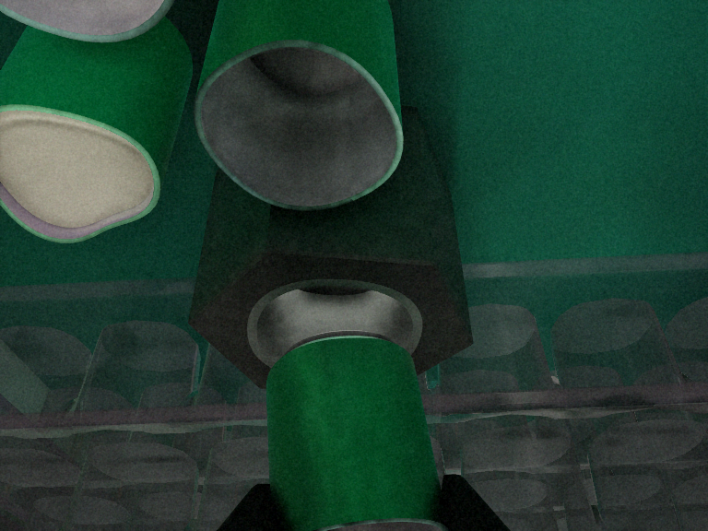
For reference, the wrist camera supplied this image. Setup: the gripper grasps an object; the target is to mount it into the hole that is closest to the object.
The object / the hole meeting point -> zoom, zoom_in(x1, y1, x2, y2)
zoom_in(130, 101, 560, 531)
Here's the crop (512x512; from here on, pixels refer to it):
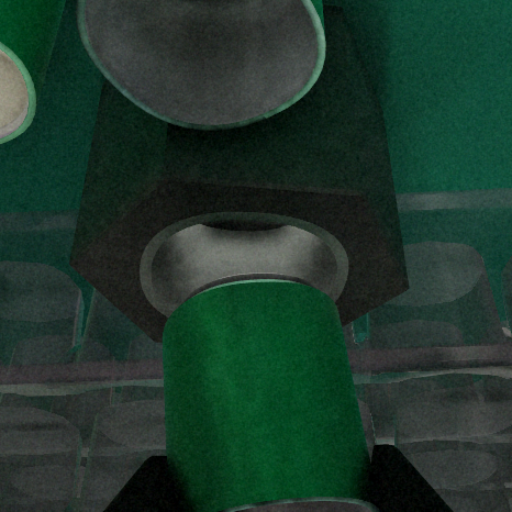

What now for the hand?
Swing the object's back end 6.4 degrees left, pivoting on its leading end. Shift the object 0.7 mm left and 4.6 mm toward the camera. Then push it straight in.

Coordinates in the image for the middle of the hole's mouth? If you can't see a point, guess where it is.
[243, 279]

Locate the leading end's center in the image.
[247, 311]

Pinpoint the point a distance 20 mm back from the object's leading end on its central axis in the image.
[262, 428]

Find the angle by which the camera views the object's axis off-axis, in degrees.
58.8 degrees

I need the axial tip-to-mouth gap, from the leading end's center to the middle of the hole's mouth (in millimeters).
3.4 mm

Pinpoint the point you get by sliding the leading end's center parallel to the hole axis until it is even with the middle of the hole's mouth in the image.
[248, 294]
